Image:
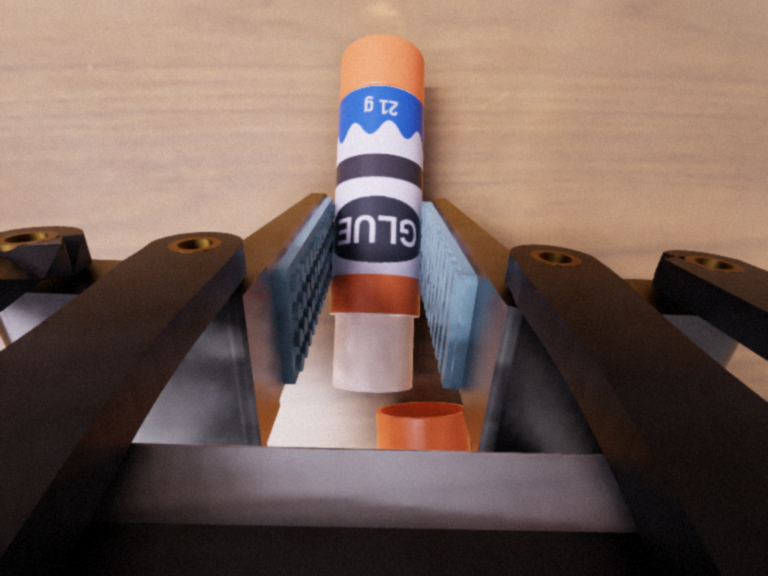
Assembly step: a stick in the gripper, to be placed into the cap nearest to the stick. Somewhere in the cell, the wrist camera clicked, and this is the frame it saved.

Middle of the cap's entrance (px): (421, 409)
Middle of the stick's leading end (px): (372, 385)
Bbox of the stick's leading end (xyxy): [332, 379, 412, 392]
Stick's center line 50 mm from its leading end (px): (378, 216)
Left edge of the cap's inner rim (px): (380, 410)
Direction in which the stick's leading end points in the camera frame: [-0.03, 0.99, -0.10]
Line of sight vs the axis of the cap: 80 deg
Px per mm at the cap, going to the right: 3.5
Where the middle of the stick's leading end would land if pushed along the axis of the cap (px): (373, 411)
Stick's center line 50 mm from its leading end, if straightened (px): (366, 218)
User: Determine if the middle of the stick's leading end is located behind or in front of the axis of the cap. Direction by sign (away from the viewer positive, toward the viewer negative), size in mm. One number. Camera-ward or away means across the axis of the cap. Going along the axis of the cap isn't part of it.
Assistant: -1
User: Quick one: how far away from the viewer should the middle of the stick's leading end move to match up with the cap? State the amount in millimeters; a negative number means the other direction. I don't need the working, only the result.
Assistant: 1
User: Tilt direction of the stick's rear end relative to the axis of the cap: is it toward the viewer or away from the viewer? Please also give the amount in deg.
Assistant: Toward, 2 deg
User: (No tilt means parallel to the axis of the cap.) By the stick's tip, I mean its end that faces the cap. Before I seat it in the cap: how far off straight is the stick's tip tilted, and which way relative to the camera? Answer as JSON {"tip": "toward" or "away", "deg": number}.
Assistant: {"tip": "away", "deg": 2}
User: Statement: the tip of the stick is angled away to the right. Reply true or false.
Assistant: false
